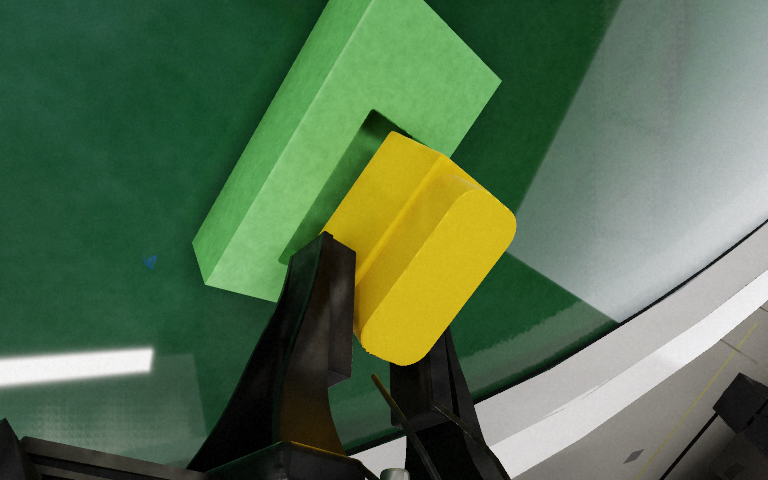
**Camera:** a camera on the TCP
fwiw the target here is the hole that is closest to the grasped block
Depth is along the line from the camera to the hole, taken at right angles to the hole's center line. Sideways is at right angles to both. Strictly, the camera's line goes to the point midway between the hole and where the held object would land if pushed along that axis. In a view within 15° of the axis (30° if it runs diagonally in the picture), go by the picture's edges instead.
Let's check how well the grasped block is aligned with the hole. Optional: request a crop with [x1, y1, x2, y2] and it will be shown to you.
[200, 40, 530, 370]
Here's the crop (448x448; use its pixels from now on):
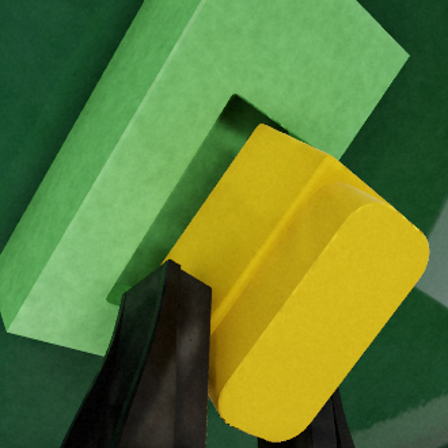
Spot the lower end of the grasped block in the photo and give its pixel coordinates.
(235, 242)
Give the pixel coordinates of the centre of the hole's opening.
(215, 224)
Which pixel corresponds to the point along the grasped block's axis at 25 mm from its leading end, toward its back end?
(270, 276)
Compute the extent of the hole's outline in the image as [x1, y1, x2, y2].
[103, 91, 320, 331]
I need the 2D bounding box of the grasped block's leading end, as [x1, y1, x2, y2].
[131, 121, 334, 347]
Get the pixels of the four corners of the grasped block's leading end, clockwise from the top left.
(260, 121), (334, 180), (213, 347), (131, 306)
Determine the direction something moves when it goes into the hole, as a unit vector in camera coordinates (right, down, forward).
[-0.47, -0.50, 0.73]
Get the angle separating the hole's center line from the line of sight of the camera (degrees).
37.6°
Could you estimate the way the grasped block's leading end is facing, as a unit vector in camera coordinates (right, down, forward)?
[-0.39, -0.39, 0.83]
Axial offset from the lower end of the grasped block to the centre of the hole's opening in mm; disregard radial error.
4.4 mm
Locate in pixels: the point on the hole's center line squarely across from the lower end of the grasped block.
(221, 230)
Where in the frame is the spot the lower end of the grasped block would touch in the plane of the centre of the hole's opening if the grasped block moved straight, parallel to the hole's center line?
(228, 235)
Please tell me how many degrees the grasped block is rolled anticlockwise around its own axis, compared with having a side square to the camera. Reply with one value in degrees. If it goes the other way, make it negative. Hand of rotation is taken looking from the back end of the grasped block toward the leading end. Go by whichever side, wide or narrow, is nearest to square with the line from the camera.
9.7
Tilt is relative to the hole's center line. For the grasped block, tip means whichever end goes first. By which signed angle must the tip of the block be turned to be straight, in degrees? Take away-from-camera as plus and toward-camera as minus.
-9.7°
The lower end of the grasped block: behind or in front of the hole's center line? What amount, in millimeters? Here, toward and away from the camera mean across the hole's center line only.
Behind, 6.6 mm
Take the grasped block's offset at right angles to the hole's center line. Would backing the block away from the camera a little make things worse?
Yes
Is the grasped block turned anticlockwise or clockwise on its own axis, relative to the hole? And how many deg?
Clockwise, 4.6°
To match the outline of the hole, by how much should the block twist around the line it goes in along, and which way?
Anticlockwise, 4.6°.
